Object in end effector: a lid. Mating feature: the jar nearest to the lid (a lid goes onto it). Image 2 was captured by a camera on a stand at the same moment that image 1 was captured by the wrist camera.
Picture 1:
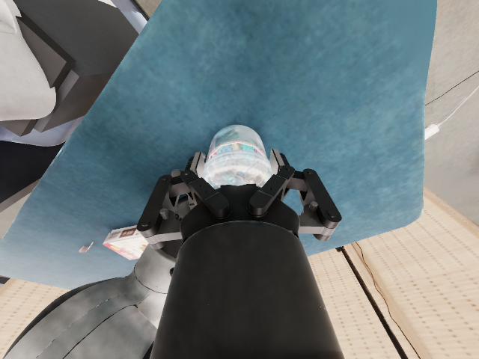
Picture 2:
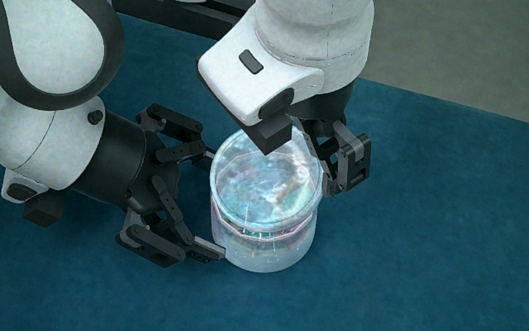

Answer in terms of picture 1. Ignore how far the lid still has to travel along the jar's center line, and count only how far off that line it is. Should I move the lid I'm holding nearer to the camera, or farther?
I should move it farther.
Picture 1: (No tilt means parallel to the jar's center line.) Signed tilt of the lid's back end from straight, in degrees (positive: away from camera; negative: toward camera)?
+12°
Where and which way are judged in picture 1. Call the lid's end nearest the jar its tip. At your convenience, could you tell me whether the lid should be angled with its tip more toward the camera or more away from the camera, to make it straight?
Away
